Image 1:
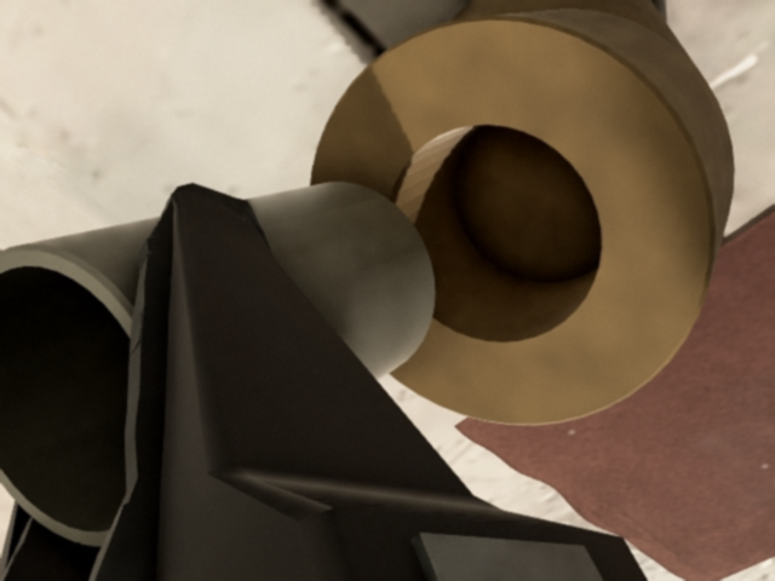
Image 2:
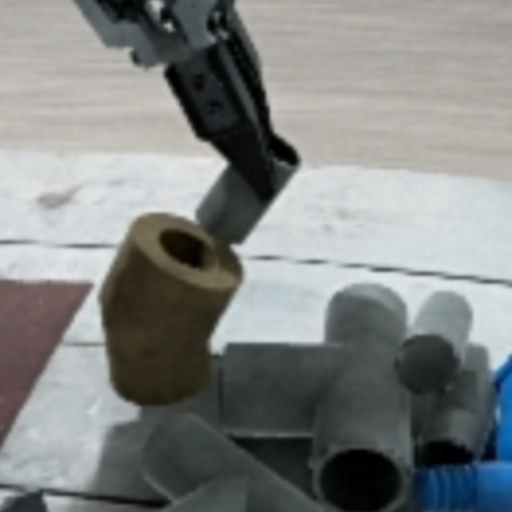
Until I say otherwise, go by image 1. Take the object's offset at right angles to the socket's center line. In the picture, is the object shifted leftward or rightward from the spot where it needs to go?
It's shifted leftward.

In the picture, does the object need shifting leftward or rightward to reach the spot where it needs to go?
It needs shifting rightward.

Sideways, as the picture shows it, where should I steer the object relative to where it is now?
Further right

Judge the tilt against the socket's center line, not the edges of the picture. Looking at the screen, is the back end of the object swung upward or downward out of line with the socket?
upward

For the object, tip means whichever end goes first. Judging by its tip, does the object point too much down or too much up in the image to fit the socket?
down

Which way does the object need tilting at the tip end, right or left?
Left

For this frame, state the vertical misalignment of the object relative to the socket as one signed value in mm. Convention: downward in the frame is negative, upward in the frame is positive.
-5 mm

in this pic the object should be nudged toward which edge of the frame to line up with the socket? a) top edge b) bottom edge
a
